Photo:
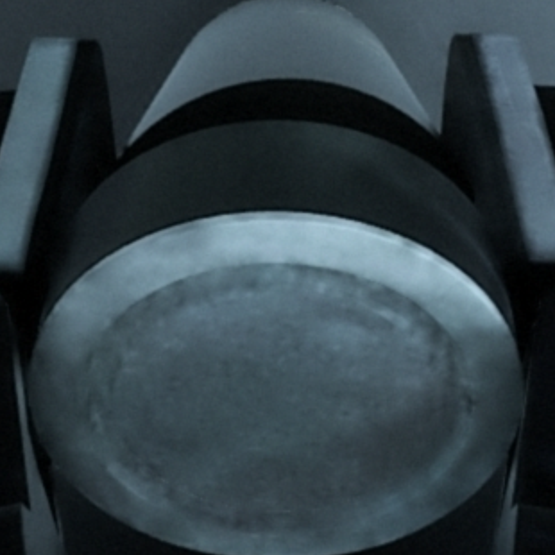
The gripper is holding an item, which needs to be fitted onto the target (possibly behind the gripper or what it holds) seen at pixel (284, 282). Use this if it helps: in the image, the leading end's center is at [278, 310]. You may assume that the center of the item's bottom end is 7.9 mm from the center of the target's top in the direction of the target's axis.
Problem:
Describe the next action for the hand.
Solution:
Tilt the item's back end 21° toward the viewer, pivoting on its leading end. Then guide it straight on.
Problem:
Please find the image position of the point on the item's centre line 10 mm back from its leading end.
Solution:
[275, 389]
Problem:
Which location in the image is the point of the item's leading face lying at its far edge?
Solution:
[274, 457]
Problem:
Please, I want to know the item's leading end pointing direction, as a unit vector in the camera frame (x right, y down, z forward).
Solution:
[0.00, -0.65, 0.76]
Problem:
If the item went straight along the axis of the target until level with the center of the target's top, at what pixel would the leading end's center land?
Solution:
[279, 281]
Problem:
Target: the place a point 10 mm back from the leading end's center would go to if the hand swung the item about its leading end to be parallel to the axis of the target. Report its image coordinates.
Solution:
[277, 352]
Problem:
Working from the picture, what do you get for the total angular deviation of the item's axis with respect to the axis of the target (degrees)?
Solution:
21
